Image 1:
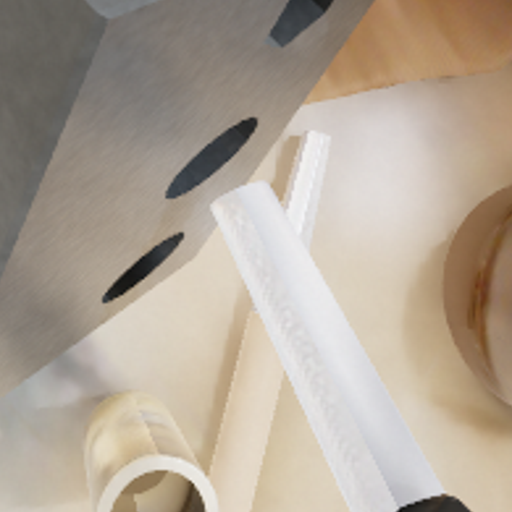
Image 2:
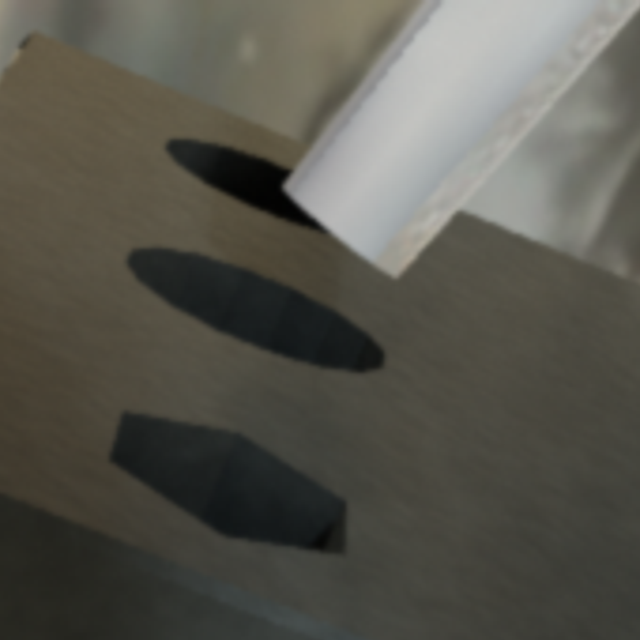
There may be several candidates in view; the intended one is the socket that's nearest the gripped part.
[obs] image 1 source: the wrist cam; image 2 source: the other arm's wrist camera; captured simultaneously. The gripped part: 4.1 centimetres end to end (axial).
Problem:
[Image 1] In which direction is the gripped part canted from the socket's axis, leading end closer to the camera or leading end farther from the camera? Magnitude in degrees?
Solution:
8° farther
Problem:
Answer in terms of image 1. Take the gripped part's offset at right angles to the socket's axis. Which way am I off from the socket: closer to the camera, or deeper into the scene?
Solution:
Closer to the camera.
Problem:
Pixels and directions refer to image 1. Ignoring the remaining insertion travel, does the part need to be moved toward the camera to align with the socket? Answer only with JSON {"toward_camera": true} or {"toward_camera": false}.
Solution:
{"toward_camera": false}
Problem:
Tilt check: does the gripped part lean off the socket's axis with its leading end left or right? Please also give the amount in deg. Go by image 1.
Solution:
15° right
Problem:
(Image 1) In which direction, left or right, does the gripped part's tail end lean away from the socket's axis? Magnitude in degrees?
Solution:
15° left
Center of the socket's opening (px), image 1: (213, 158)
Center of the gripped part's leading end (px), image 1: (239, 193)
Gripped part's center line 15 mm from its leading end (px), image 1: (314, 340)
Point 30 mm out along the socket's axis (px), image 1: (439, 398)
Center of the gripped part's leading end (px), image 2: (337, 234)
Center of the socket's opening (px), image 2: (257, 308)
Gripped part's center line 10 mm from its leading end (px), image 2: (493, 46)
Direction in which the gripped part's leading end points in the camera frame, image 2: [-0.62, 0.70, 0.36]
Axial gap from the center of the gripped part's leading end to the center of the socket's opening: 4.8 mm
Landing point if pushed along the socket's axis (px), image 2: (294, 332)
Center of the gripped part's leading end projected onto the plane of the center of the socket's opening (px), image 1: (205, 158)
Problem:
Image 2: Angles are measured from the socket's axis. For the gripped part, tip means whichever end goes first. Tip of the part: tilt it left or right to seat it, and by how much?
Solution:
Right by 16°
